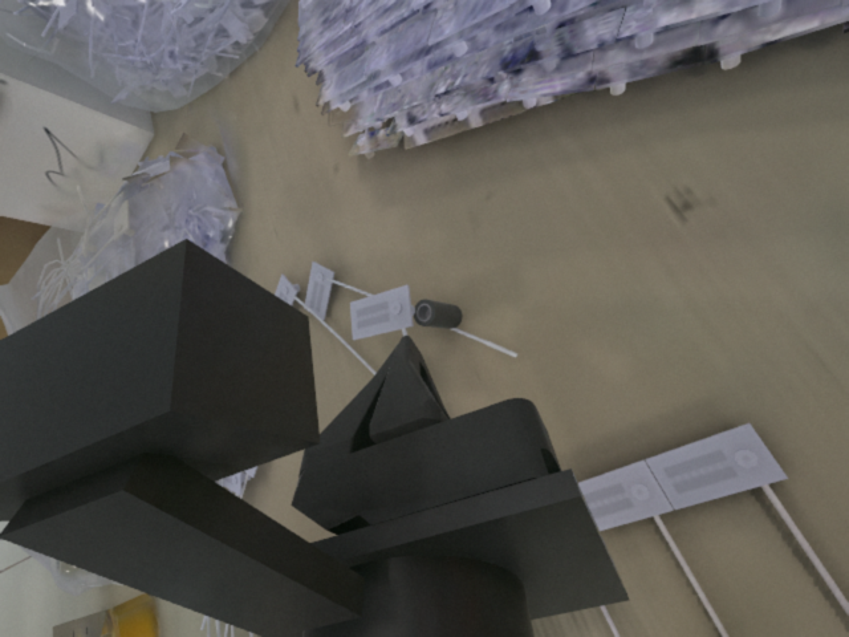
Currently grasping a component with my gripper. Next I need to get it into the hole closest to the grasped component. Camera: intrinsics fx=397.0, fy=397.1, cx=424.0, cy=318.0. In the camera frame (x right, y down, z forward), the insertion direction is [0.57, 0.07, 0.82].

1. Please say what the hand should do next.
It's lined up and straight, so push it straight in.
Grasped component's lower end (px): x=410, y=311
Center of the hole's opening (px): x=424, y=312
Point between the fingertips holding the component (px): x=409, y=348
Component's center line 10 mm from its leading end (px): x=397, y=308
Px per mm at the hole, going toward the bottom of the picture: 1.9
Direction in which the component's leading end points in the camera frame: [0.57, 0.10, 0.82]
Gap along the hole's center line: 0.0115 m
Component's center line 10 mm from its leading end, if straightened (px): x=397, y=309
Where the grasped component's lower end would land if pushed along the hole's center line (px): x=423, y=313
